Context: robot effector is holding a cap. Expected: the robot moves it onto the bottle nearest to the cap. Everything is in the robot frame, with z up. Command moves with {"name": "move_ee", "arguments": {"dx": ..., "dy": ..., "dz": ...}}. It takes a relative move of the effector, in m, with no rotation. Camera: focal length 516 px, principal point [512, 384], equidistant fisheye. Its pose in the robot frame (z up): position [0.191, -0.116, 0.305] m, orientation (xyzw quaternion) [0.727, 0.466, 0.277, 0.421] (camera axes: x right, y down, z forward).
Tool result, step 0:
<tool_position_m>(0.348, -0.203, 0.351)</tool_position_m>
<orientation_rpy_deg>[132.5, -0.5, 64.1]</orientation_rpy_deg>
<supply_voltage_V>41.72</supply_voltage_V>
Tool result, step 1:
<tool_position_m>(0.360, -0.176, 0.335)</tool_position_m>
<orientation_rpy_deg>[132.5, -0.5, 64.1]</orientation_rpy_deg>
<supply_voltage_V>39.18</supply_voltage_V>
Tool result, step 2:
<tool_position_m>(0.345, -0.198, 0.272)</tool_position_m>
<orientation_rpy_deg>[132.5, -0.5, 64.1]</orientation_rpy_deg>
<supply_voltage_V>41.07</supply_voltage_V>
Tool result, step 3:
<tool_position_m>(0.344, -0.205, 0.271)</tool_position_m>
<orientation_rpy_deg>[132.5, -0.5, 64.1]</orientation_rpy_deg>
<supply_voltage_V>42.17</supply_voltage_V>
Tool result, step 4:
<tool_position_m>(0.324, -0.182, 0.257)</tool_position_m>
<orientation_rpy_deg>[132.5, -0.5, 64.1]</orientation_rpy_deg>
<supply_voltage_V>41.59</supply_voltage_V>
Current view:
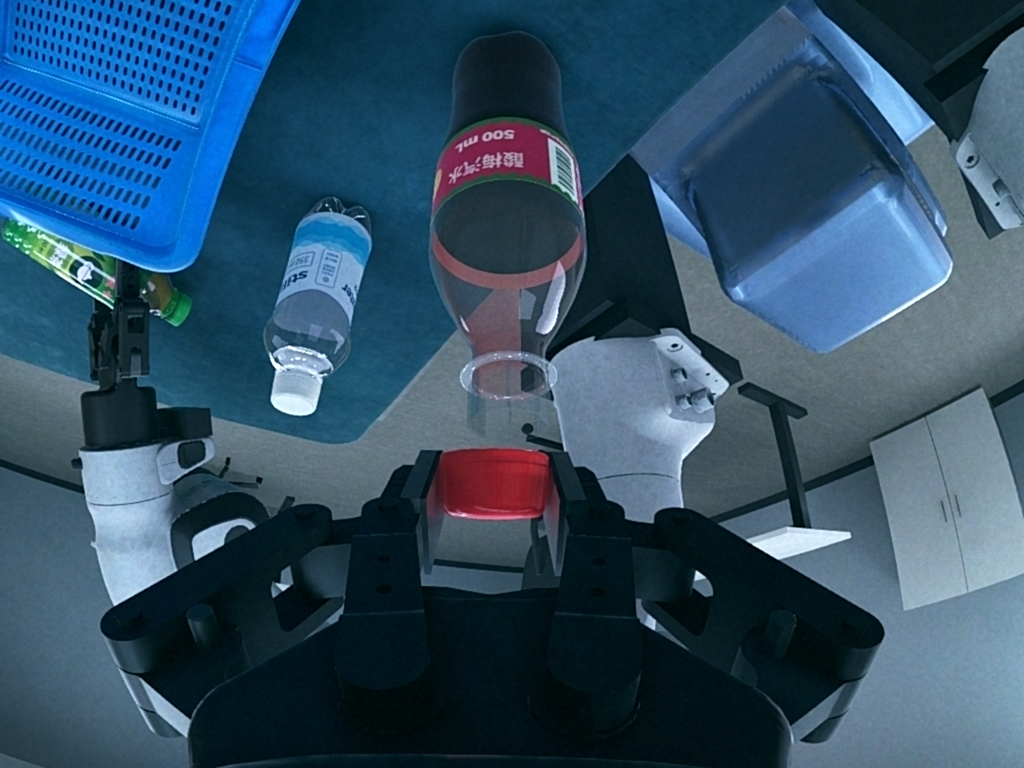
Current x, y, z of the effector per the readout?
(0.324, -0.182, 0.257)
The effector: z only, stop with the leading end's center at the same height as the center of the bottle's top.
{"name": "move_ee", "arguments": {"dx": 0.000, "dy": 0.000, "dz": -0.012}}
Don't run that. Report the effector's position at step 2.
(0.345, -0.198, 0.272)
